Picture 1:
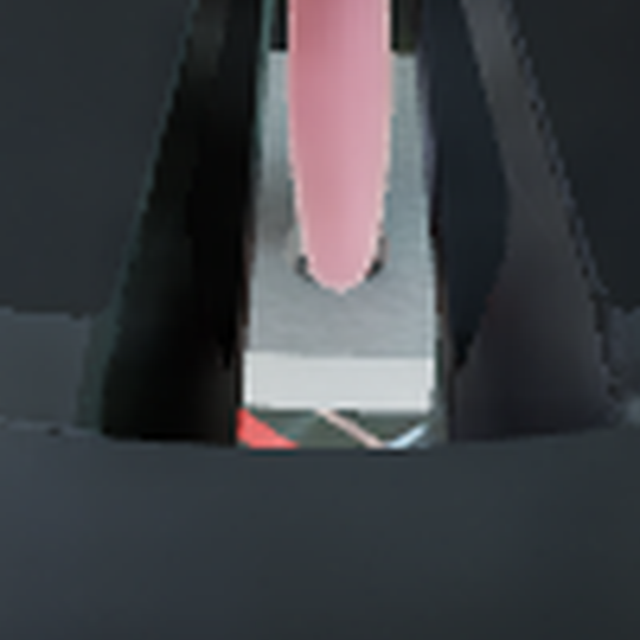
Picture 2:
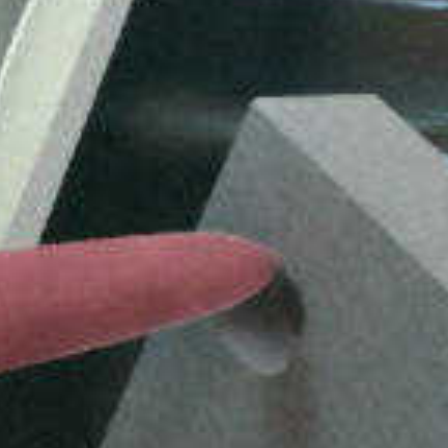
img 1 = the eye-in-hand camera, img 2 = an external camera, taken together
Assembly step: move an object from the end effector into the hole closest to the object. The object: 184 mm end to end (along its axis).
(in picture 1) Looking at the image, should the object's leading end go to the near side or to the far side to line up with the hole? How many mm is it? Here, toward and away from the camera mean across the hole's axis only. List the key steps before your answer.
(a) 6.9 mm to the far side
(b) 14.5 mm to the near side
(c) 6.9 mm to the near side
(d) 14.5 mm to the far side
Picture 1: leading end at [339, 283], hole at [337, 247]
Picture 2: leading end at [269, 260], hole at [257, 312]
Let g be the gap along the axis, d the offset away from picture 1's camera, and s the offset to the right in picture 1
s ≈ 0.3 mm
In picture 1 it looks -5.5 mm out along the axis: 0.48 g + 0.88 d = -5.5
In picture 2 it looks -2.2 mm out along the axis: 0.72 g + 0.47 d + 0.52 s = -2.2
Solving: g = 1.3 mm, d = -6.9 mm
=> a
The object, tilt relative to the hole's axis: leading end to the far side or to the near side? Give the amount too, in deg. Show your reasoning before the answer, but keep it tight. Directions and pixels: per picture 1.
Leading end at [339, 283]
50 mm back along its center line: [338, 71]
If it were straight, that would be at [337, 89]
The difference has a component of 18.2 px to the far side
At about 6.77 px/mm, that's 18.2 / 6.77 = 2.7 mm
Its rear end leans asin(2.7 / 50) = 3° that way, so its leading end points to the near side
=> near side, 3 degrees
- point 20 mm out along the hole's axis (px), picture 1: [336, 179]
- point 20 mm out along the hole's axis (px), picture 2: [122, 335]
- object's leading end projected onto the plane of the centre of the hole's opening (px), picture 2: [278, 259]
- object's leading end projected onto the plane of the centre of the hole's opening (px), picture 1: [339, 287]
